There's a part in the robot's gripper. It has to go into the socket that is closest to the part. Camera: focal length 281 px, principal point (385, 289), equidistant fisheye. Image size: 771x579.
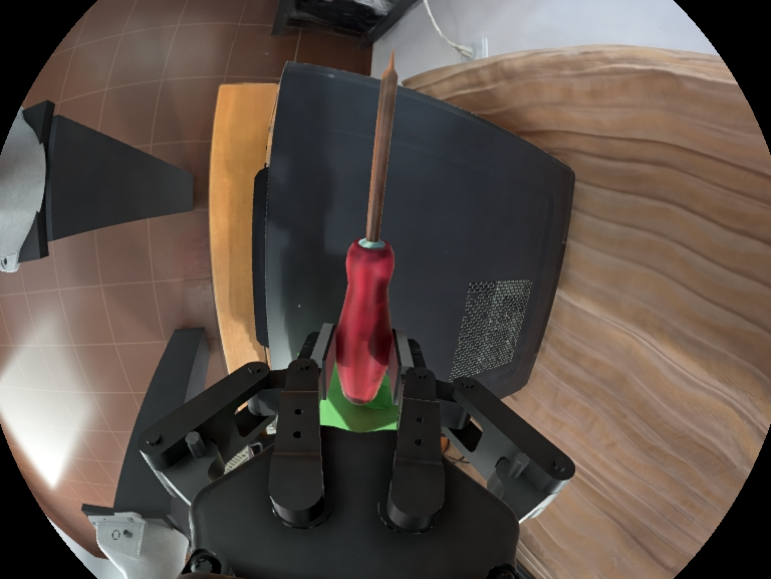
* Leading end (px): (359, 395)
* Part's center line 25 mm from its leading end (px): (361, 368)
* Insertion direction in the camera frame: [-0.13, 0.96, 0.26]
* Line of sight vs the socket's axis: 53 deg
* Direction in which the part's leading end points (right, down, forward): [-0.11, 0.87, 0.48]
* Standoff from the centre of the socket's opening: 4.8 mm
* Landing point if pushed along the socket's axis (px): (358, 401)
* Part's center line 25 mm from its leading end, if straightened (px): (363, 361)
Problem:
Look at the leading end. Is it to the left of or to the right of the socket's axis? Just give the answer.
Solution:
Left
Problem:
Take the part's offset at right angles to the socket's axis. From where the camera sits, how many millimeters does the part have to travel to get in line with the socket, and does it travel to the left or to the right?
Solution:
11.8 mm, to the right
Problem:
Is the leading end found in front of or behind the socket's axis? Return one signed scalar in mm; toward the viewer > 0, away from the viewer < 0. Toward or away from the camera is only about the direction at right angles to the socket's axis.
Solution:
8.5
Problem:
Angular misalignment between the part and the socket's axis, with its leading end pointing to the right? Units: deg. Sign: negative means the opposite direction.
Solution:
1
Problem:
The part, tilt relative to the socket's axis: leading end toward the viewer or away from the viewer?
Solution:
Away
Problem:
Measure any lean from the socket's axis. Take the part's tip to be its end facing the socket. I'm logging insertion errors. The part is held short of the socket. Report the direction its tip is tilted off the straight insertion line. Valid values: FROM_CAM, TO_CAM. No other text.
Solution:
FROM_CAM
